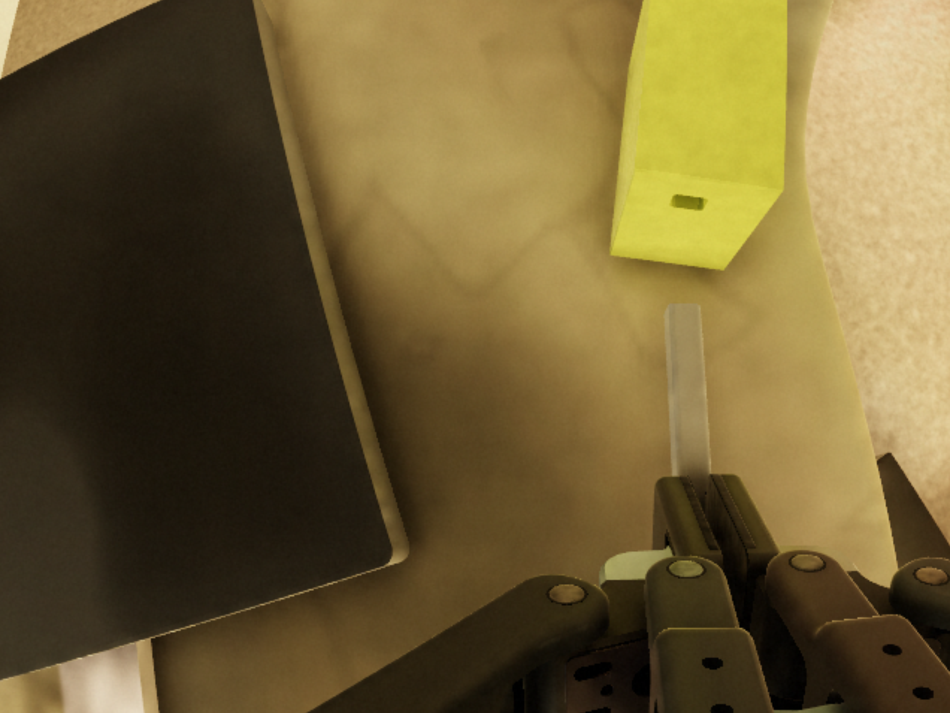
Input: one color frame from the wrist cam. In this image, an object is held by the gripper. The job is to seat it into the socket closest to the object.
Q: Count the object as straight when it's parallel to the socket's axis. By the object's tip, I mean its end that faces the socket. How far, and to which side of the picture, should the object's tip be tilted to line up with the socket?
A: 8° to the right

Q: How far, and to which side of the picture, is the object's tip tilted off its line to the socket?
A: 8° to the left

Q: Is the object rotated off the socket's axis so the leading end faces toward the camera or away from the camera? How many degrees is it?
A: 9 deg away

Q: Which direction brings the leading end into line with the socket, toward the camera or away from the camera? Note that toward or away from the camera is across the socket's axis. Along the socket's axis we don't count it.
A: toward

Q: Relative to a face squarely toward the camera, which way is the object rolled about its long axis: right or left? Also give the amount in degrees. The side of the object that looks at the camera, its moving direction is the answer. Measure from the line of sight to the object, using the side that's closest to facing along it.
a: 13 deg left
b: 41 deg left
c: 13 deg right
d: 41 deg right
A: c

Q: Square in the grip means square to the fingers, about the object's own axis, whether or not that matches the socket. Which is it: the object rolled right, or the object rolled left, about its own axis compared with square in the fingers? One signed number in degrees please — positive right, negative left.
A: 4

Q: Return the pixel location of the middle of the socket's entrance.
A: [688, 202]

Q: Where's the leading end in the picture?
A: [681, 310]

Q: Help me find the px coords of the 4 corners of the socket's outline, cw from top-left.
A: [673, 193], [709, 198], [702, 211], [668, 206]

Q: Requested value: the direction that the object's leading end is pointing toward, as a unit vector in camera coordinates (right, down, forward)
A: [-0.01, -0.95, 0.30]

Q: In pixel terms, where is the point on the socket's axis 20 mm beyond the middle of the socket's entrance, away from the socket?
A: [681, 290]

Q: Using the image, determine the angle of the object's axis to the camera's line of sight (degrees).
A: 66

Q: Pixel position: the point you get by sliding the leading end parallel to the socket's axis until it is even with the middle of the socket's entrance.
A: [689, 210]

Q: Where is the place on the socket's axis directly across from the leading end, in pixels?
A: [680, 304]
